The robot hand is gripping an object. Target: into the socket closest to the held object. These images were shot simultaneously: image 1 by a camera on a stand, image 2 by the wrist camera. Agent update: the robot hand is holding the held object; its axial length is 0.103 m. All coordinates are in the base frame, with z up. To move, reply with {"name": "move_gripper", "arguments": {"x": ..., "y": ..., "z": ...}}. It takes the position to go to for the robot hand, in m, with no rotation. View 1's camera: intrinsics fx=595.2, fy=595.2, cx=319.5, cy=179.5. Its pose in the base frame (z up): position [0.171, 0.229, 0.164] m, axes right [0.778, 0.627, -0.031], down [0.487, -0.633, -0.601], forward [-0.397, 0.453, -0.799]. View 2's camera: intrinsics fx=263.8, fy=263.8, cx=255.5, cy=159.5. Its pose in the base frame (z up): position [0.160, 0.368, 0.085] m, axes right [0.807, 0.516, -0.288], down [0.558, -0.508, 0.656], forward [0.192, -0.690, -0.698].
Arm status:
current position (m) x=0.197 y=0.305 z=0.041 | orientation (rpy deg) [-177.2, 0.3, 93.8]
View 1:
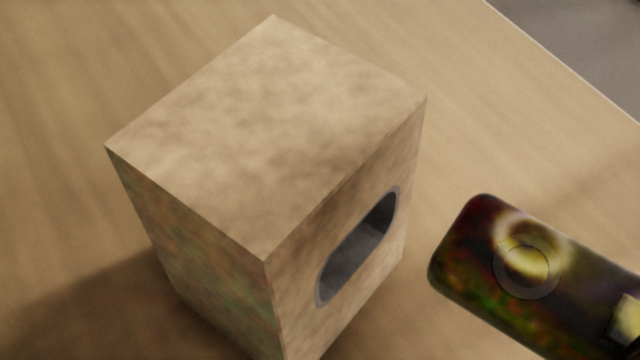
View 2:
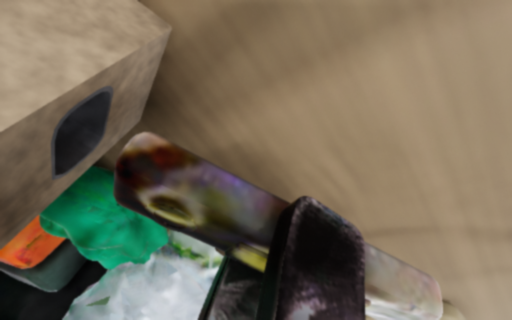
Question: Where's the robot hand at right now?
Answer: x=0.197 y=0.305 z=0.041
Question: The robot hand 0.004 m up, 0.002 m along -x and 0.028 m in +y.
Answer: {"name": "move_gripper", "arguments": {"x": 0.195, "y": 0.333, "z": 0.045}}
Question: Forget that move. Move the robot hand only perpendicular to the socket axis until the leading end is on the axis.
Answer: {"name": "move_gripper", "arguments": {"x": 0.197, "y": 0.293, "z": 0.033}}
